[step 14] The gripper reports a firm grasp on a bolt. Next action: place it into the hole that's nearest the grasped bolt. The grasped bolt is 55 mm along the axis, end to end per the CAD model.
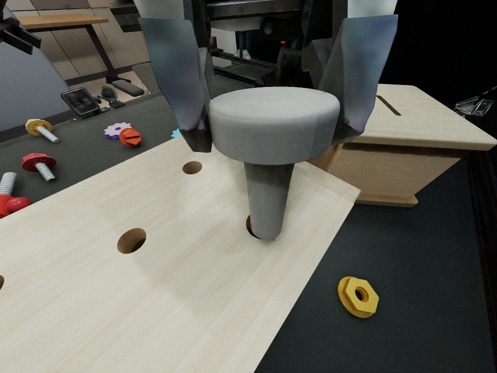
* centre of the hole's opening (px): (262, 223)
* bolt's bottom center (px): (266, 226)
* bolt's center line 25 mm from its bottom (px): (267, 186)
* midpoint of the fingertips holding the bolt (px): (274, 141)
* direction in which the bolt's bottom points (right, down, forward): [0.04, 0.77, 0.64]
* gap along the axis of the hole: 2.7 mm
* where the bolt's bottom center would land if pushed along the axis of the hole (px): (265, 229)
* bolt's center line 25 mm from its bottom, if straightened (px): (273, 195)
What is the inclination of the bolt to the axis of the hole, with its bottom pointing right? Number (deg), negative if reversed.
6
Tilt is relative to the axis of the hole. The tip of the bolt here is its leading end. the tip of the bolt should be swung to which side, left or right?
left
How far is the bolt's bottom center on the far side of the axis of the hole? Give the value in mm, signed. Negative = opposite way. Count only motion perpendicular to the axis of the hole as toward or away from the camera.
-2.5
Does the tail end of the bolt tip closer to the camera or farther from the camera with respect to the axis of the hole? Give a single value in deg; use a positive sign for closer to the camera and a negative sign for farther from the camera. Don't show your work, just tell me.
-9
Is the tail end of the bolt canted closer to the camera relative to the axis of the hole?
no
